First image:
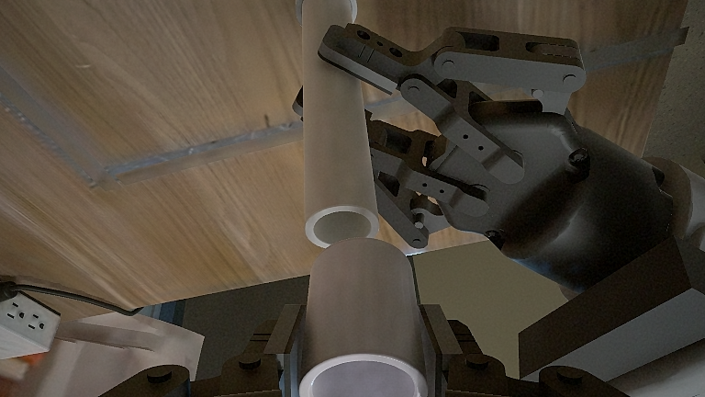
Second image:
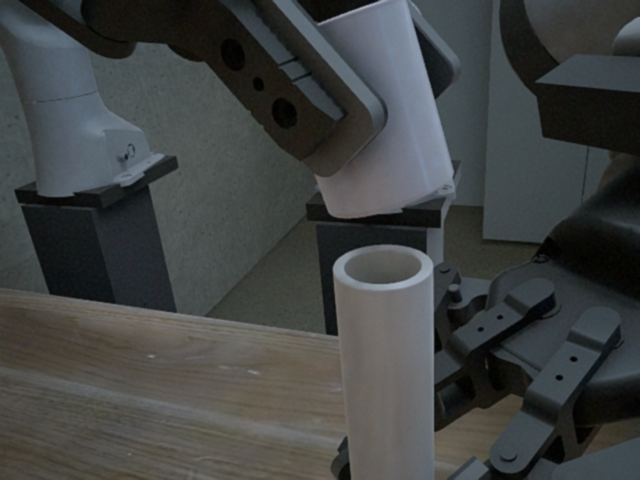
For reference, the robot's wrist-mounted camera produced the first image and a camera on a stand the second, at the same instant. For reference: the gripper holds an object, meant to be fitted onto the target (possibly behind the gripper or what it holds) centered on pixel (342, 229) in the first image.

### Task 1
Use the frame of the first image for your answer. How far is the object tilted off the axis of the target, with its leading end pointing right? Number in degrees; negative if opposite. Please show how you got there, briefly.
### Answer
Leading end at [361, 275]
30 mm back along its center line: [362, 350]
If it were straight, that would be at [369, 364]
The difference has a component of 6.0 px left
At about 3.45 px/mm, that's 6.0 / 3.45 = 1.7 mm
Its rear end leans asin(1.7 / 30) = 3° that way, so its leading end points right
Answer: 3

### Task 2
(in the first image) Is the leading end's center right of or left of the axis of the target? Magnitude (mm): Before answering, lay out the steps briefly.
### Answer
Leading end at [361, 275], target at [342, 229]
Gap along the axis ≈ 19.1 mm
Pushed straight on, it lands at [357, 228]
Its miss has a component of 15.0 px right
Scale that way ≈ 2.8 px/mm
Offset = 15.0 / 2.8 = 5.4 mm
Answer: right, 5.4 mm

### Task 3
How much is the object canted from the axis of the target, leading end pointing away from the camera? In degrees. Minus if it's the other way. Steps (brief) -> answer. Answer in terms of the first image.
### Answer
If it were straight, the object would be seen about 60° from end-on
It's seen about 45° from end-on
Its rear end leans 60 - 45 = 15° towards the camera, so its leading end points away from the camera
Answer: 15
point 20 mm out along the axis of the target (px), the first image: [345, 278]
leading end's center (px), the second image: [389, 191]
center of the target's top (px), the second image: [382, 265]
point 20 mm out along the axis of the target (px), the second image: [379, 194]
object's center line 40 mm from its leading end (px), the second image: [340, 37]
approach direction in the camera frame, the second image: [0.08, 0.91, 0.41]
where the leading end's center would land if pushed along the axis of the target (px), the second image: [391, 257]

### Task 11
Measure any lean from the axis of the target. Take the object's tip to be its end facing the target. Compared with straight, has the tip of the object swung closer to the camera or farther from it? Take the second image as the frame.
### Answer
closer

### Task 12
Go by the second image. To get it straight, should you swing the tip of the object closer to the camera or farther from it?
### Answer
farther
